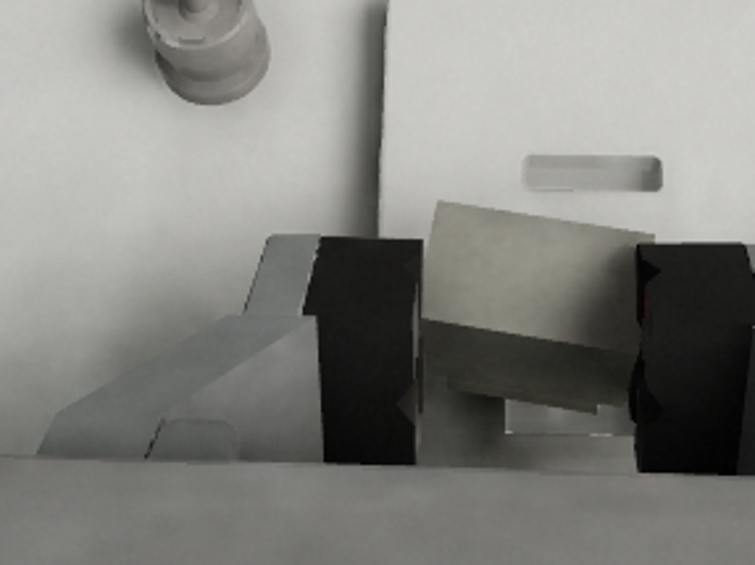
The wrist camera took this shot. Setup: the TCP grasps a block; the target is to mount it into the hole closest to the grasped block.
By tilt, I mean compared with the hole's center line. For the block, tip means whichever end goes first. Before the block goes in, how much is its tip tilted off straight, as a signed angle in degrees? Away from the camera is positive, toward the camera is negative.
-3°
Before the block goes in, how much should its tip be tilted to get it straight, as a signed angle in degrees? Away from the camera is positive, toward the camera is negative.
+3°
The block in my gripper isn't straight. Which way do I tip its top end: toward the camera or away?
Toward the camera.
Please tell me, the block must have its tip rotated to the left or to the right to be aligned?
To the left.
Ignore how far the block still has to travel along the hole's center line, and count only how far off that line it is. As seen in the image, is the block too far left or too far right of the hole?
Too far left
